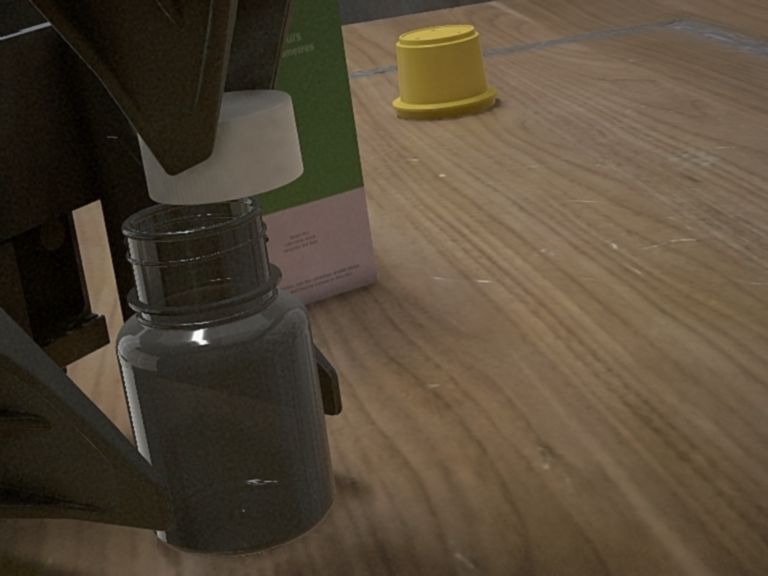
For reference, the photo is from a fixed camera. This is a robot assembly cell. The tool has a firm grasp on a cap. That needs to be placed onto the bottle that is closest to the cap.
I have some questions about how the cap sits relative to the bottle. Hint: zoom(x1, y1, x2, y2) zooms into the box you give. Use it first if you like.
zoom(80, 20, 460, 400)
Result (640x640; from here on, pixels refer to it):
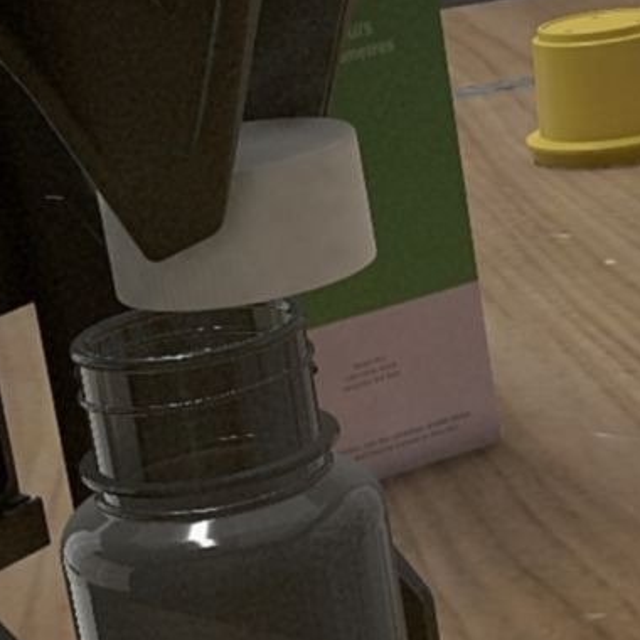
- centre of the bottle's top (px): (187, 324)
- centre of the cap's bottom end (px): (247, 273)
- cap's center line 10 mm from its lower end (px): (234, 205)
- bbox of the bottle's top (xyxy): [67, 291, 306, 361]
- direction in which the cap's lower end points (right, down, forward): [0.15, 0.94, 0.30]
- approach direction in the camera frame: [0.13, 0.94, 0.31]
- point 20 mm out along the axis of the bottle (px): (162, 184)
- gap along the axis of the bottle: 0.0032 m
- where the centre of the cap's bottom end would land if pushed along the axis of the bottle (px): (251, 295)
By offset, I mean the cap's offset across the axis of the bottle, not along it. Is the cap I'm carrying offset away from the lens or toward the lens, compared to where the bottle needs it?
It's offset away from the lens.
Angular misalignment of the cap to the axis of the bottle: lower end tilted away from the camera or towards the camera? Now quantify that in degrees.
0°
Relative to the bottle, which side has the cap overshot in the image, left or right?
Right
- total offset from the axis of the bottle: 0.0144 m
